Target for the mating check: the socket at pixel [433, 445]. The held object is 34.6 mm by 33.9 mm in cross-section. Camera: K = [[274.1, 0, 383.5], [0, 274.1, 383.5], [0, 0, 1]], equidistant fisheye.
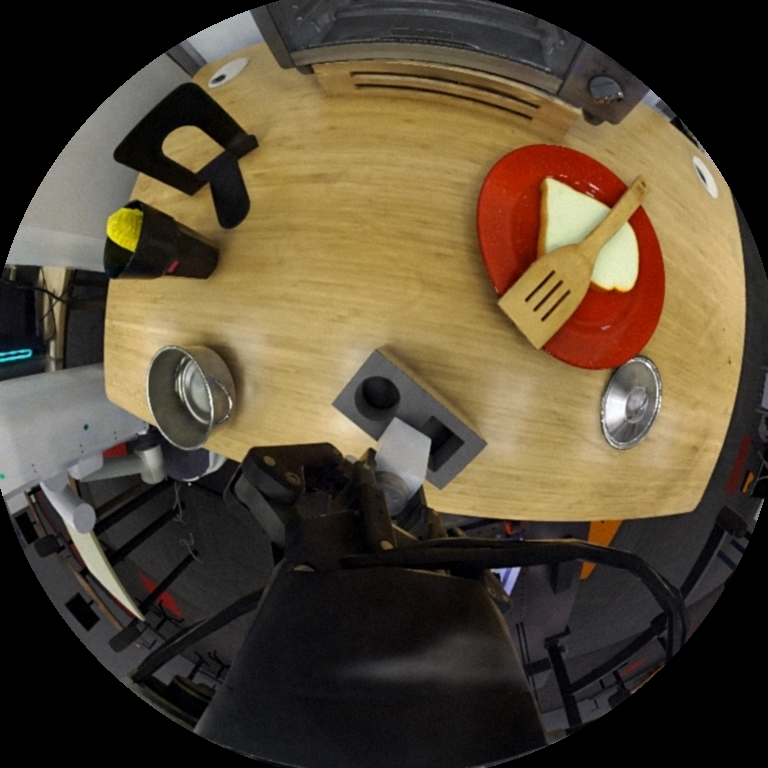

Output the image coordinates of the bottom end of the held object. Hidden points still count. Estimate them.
(402, 443)

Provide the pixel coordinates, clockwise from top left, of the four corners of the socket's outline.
(432, 414), (465, 442), (434, 473), (402, 447)

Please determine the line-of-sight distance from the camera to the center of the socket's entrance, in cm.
23.2 cm

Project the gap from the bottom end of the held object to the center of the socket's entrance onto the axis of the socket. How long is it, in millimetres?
9 mm

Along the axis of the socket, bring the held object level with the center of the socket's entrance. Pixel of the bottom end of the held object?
(402, 438)

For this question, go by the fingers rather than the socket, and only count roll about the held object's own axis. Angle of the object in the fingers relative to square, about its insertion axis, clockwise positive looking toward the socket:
-7.0°

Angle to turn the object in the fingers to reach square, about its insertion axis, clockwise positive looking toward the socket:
+7.0°

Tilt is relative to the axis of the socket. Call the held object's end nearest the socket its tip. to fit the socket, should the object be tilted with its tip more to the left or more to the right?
left

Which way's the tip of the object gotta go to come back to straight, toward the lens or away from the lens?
Away

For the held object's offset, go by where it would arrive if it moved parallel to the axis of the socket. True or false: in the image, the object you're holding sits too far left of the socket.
True

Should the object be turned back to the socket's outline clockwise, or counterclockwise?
clockwise

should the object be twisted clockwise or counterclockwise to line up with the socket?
clockwise

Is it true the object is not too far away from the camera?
Yes
